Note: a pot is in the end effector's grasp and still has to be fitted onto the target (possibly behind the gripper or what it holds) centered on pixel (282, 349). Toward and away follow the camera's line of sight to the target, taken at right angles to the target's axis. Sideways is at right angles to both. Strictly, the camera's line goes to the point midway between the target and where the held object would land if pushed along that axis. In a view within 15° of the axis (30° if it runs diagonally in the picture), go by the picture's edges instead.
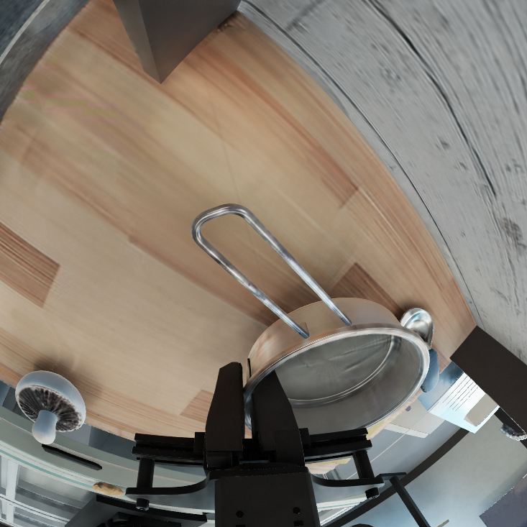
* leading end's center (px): (325, 358)
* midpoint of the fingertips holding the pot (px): (247, 378)
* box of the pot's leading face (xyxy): [248, 295, 396, 401]
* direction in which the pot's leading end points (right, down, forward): [-0.14, -0.53, 0.84]
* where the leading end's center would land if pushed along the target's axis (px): (310, 335)
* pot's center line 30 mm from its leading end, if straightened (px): (351, 396)

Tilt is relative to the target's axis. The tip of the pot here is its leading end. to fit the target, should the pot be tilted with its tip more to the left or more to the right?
left

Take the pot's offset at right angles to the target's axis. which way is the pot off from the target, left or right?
right

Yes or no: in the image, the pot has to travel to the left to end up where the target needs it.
Yes
